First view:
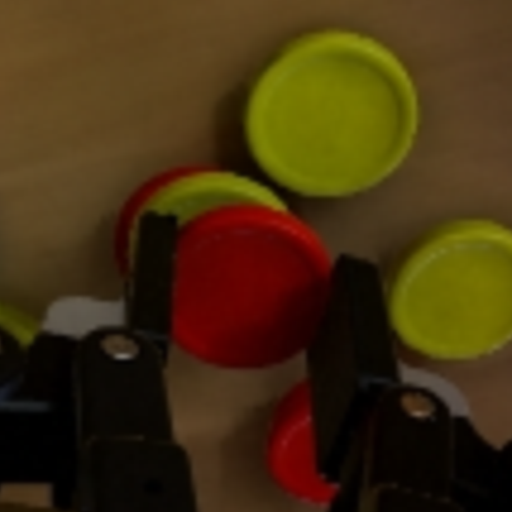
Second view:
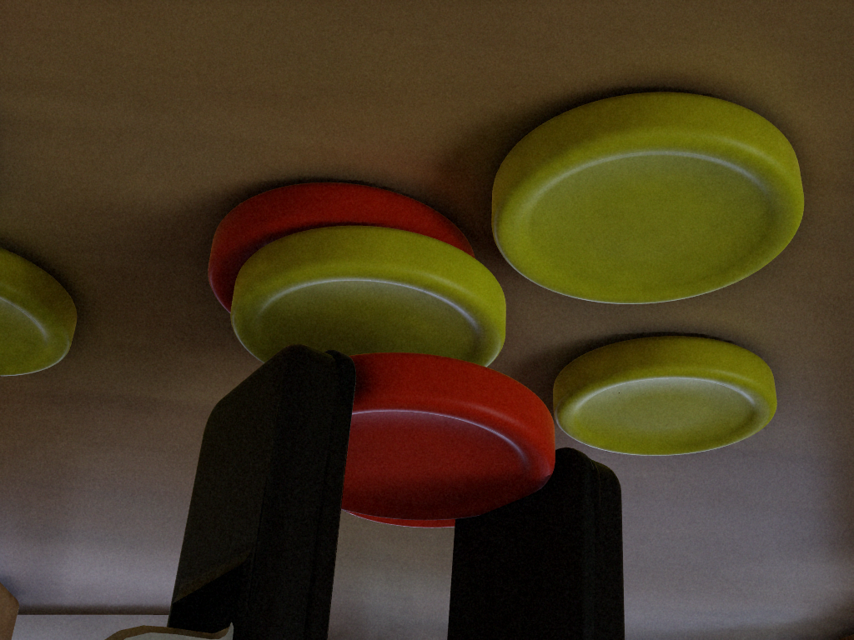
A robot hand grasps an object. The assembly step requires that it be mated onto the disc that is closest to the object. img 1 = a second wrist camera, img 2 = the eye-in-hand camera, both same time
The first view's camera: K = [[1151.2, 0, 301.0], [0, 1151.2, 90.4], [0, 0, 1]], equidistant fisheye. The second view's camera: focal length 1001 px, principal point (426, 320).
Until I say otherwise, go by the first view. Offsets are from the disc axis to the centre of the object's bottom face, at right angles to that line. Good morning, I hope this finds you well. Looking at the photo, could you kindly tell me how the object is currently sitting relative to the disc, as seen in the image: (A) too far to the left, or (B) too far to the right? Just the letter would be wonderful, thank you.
B

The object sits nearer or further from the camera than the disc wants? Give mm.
Nearer, 1.8 mm.

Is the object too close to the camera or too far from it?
Too close

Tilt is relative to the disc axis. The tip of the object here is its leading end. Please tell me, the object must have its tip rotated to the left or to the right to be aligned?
To the left.

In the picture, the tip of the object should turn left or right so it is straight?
left

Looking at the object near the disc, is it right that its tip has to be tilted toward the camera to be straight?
Yes

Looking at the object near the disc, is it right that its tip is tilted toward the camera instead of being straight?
No
